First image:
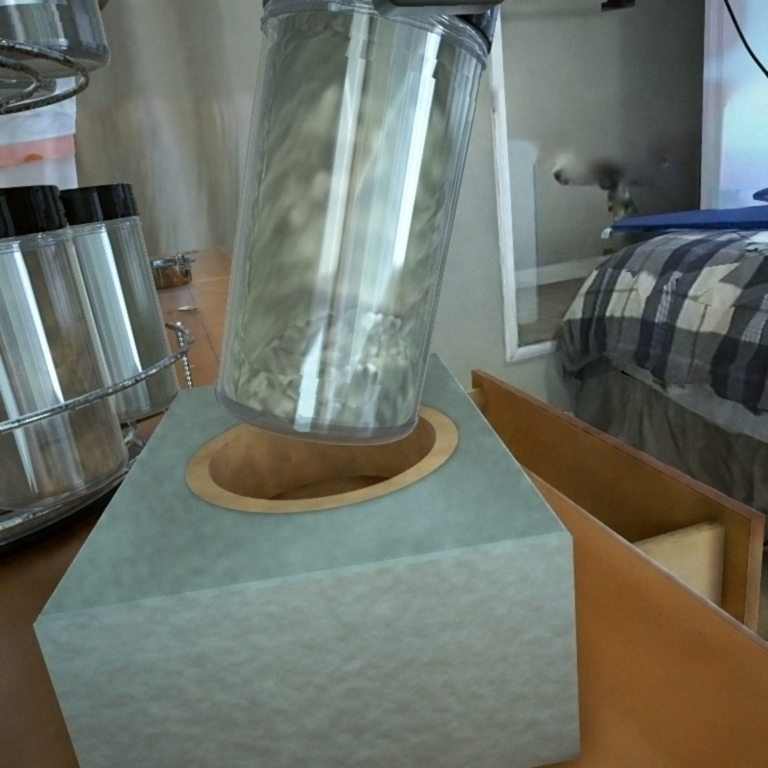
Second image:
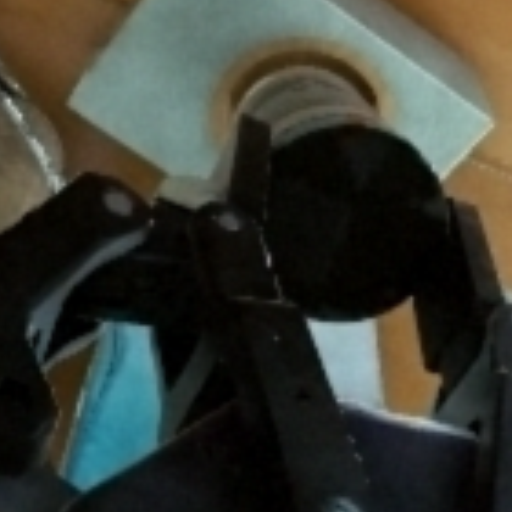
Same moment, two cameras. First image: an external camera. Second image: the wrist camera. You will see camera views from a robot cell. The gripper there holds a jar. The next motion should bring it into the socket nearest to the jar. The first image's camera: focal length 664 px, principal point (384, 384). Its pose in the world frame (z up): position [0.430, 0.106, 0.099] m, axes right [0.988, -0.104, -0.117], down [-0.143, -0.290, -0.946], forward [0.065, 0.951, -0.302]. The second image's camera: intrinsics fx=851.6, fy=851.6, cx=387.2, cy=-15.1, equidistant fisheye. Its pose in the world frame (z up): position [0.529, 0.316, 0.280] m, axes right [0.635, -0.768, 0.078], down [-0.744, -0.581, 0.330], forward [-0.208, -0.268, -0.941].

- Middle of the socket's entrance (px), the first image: (323, 445)
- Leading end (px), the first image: (315, 415)
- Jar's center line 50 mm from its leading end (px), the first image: (354, 176)
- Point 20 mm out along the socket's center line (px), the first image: (309, 357)
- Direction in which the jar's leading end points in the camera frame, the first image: [-0.17, 0.97, 0.19]
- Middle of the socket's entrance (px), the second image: (302, 122)
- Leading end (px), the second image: (301, 134)
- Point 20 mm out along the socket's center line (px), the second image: (301, 154)
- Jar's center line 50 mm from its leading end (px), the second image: (321, 178)
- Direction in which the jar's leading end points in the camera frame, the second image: [-0.20, -0.05, 0.98]
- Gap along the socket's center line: 7.1 mm
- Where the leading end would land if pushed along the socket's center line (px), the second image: (301, 123)
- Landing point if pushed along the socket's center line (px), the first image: (320, 446)
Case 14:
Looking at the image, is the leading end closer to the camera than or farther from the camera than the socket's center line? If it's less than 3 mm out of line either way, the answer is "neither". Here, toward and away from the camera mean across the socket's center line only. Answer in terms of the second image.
neither
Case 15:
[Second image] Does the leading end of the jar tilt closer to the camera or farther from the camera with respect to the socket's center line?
Farther
